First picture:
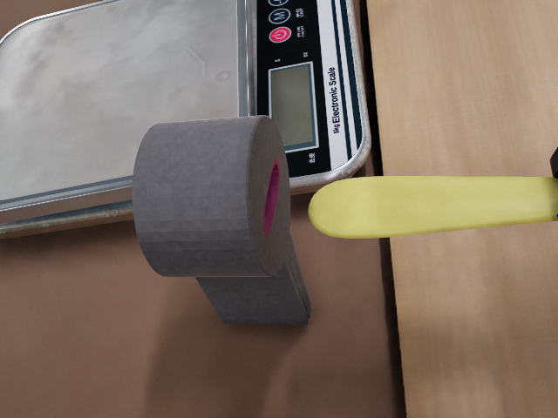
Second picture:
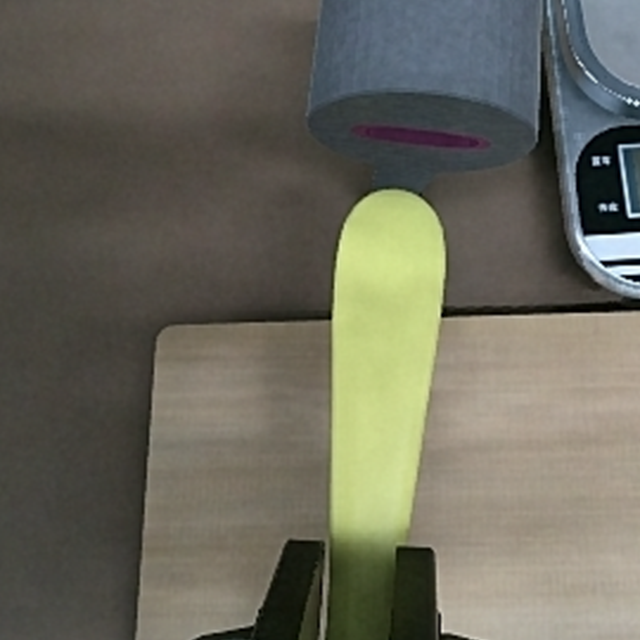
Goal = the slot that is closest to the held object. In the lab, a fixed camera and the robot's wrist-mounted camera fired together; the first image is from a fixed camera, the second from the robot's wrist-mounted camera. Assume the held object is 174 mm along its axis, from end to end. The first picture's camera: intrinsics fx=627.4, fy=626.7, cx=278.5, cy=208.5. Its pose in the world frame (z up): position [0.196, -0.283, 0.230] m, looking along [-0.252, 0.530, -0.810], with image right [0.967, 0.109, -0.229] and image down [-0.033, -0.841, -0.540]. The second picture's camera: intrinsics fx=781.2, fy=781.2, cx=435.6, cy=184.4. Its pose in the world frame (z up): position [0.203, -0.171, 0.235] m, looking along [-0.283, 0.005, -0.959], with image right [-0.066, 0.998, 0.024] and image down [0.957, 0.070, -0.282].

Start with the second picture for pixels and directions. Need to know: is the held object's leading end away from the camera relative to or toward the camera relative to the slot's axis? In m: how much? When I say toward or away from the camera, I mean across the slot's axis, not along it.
0.002 m away

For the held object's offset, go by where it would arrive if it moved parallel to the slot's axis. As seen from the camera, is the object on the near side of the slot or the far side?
far

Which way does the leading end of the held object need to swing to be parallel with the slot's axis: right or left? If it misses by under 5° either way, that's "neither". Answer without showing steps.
neither

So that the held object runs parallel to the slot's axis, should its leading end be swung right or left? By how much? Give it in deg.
0°

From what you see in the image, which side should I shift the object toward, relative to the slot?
The right

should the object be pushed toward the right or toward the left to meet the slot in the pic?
toward the right
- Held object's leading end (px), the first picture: [308, 208]
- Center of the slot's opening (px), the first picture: [272, 195]
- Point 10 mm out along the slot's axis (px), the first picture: [302, 194]
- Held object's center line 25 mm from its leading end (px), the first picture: [389, 205]
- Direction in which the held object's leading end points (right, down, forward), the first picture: [-0.96, 0.04, 0.27]
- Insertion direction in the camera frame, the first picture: [-0.97, 0.03, 0.25]
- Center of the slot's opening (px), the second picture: [421, 137]
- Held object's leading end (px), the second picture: [397, 190]
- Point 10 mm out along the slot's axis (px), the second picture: [418, 180]
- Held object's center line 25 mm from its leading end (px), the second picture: [387, 303]
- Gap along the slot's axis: 0.012 m
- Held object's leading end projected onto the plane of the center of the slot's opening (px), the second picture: [401, 138]
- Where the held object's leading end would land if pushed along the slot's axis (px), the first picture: [271, 210]

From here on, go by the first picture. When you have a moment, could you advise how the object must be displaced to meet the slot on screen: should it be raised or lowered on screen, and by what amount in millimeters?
Raised, 5 mm

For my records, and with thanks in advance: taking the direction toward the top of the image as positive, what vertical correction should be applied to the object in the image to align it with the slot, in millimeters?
+5 mm
